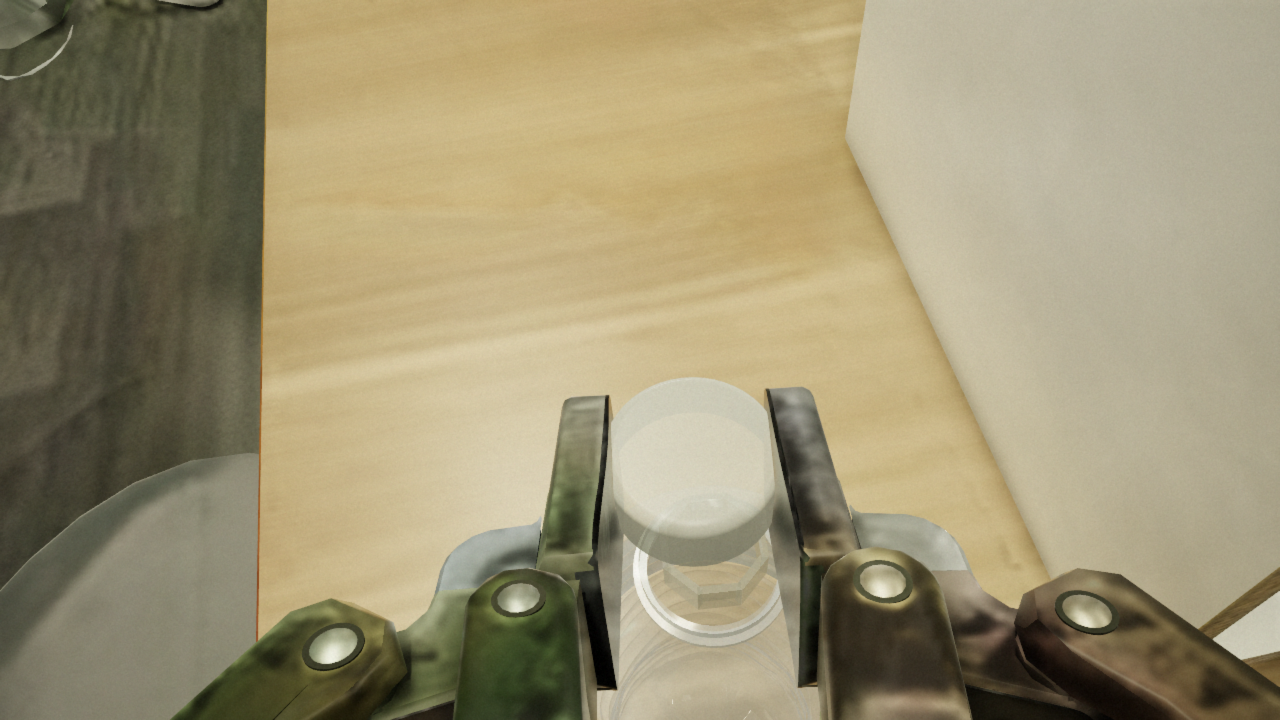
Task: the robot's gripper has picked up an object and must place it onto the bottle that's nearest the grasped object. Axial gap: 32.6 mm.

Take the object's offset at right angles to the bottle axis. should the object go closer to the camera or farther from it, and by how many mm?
farther from the camera, 5.0 mm
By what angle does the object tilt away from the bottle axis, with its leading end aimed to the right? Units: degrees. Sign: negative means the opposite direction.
1
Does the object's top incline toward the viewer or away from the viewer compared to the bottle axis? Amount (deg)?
away, 1°
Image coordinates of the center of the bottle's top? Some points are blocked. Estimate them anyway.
[713, 541]
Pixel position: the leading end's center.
[693, 485]
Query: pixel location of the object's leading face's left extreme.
[608, 486]
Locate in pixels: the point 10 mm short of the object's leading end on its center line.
[692, 452]
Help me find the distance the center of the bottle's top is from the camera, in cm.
17.5 cm
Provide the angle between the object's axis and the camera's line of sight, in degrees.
27°
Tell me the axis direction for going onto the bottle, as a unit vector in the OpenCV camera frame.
[0.06, 0.55, 0.83]
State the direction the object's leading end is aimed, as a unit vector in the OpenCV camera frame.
[0.07, 0.56, 0.82]
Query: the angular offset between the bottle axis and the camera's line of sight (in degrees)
23°
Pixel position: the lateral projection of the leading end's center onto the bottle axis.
[713, 455]
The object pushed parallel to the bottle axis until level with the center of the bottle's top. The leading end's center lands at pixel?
[696, 568]
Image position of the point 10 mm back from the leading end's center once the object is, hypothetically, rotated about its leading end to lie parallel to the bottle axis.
[692, 453]
